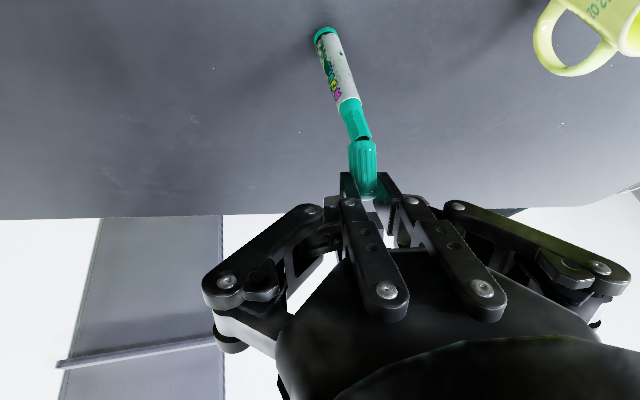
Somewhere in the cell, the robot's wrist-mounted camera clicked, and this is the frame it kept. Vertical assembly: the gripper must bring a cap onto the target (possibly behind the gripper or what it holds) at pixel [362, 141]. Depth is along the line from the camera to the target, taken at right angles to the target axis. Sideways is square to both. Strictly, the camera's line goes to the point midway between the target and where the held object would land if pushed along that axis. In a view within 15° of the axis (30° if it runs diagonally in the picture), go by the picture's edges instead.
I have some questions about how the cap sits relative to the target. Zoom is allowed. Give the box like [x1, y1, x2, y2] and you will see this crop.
[310, 100, 430, 220]
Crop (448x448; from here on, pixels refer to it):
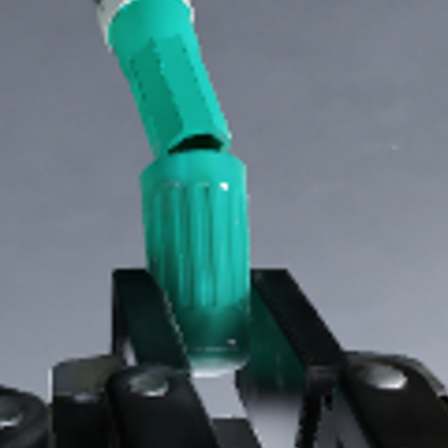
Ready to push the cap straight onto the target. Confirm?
Not yet. Tilt the cap's back end 14° right and 12° closer to the camera, pivoting on its leading end. Shift the cap 1.5 mm right and 2.1 mm farther from the camera. Then guide it straight on.
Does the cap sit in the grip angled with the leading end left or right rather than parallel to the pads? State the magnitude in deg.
1° right
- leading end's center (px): x=191, y=173
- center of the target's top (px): x=194, y=154
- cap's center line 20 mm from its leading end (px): x=199, y=289
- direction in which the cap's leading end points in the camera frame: [-0.02, -0.97, 0.25]
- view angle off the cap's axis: 65°
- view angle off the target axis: 51°
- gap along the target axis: 5.2 mm
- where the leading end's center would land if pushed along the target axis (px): x=183, y=150
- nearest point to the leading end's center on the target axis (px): x=202, y=177
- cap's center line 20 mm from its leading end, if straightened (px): x=225, y=271
